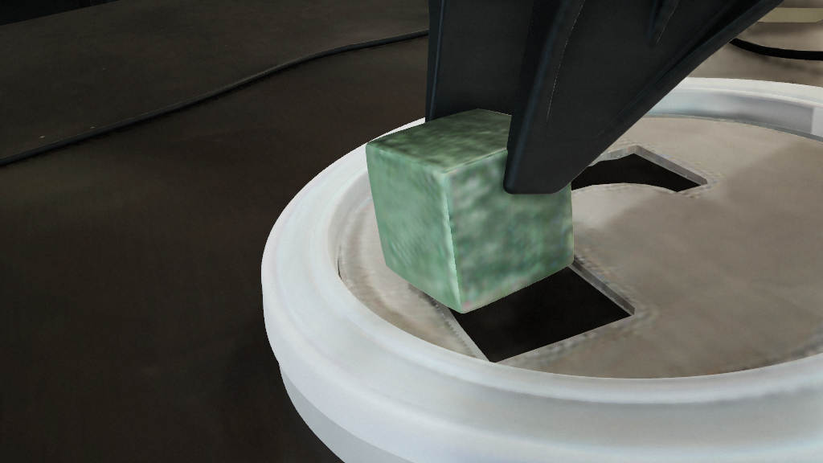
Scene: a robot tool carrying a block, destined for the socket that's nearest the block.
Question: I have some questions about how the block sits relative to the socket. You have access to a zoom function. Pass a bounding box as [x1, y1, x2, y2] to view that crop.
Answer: [300, 13, 750, 463]
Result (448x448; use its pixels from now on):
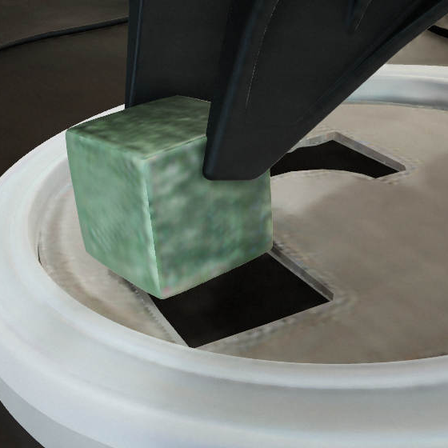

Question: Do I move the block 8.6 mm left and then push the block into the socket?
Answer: No. That move goes the wrong way. Tilt the block's top 3 degrees toward the camera, pivoting on its lower end. Turn it 13 degrees clockwise, as seen from its top. Shift the block 8.6 mm right. Then push it straight in.
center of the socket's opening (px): x=220, y=282
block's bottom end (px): x=176, y=253
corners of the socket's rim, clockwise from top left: x=117, y=268, x=248, y=225, x=339, y=298, x=184, y=354
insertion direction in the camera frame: [0.15, 0.88, 0.46]
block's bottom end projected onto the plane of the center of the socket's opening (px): x=180, y=286
